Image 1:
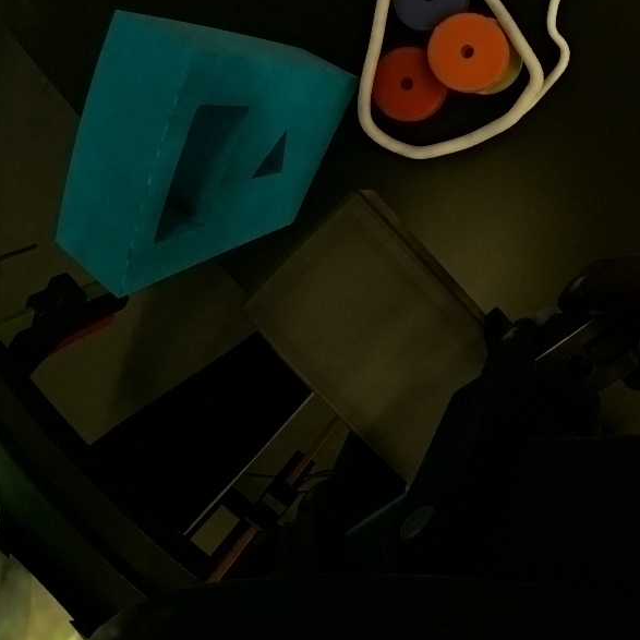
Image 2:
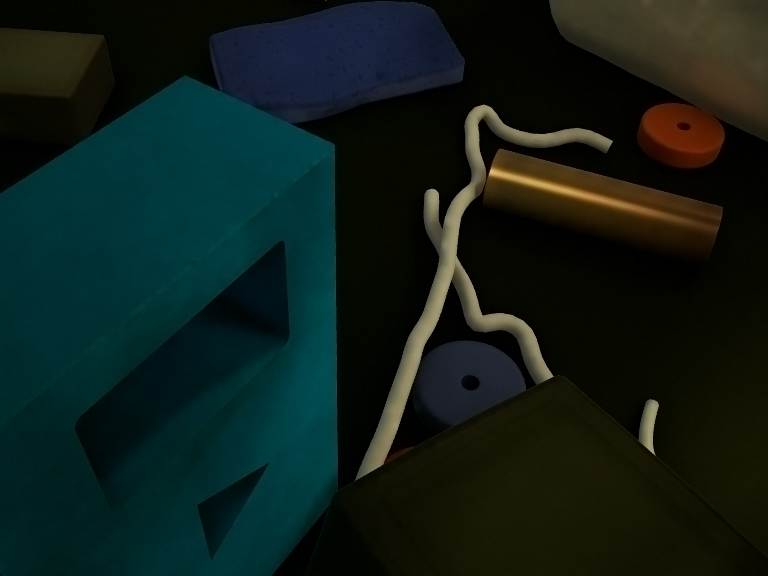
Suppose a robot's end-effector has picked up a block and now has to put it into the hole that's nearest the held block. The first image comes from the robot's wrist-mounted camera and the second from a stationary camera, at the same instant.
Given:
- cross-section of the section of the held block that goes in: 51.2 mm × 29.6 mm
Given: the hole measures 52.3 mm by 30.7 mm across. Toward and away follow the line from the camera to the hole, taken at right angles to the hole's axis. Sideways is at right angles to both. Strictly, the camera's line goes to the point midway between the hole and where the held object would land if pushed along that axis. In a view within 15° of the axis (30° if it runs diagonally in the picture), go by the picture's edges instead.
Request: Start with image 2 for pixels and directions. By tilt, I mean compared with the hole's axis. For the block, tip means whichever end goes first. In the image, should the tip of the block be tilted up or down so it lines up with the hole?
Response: down
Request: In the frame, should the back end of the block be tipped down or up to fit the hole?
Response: up
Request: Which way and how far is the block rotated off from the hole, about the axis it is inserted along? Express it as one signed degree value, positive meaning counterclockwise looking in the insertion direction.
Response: -12.9°
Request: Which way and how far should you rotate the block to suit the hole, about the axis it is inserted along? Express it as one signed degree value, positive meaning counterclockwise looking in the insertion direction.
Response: +12.9°
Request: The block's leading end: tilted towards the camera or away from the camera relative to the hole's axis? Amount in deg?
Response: 7.6° away
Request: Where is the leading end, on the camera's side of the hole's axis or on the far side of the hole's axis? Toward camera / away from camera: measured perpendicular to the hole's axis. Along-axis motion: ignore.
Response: camera's side
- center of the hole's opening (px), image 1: (200, 173)
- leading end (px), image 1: (305, 242)
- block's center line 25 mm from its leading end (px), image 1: (359, 303)
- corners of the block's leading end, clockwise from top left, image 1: (233, 303), (353, 186), (371, 187), (268, 286)
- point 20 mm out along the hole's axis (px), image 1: (242, 201)
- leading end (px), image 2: (430, 478)
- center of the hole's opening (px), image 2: (199, 374)
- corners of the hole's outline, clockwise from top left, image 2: (73, 422), (284, 237), (291, 339), (112, 517)
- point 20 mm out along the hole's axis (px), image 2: (283, 427)
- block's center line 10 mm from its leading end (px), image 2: (471, 524)
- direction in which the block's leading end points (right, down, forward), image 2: [-0.61, -0.60, 0.51]
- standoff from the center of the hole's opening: 48.7 mm
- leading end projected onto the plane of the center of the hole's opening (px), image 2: (206, 341)
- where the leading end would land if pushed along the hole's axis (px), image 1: (191, 167)
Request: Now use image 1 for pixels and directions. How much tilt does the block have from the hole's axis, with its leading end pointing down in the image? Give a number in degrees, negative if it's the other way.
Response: -15.7
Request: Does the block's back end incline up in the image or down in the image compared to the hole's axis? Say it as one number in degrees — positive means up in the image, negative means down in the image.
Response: -15.7
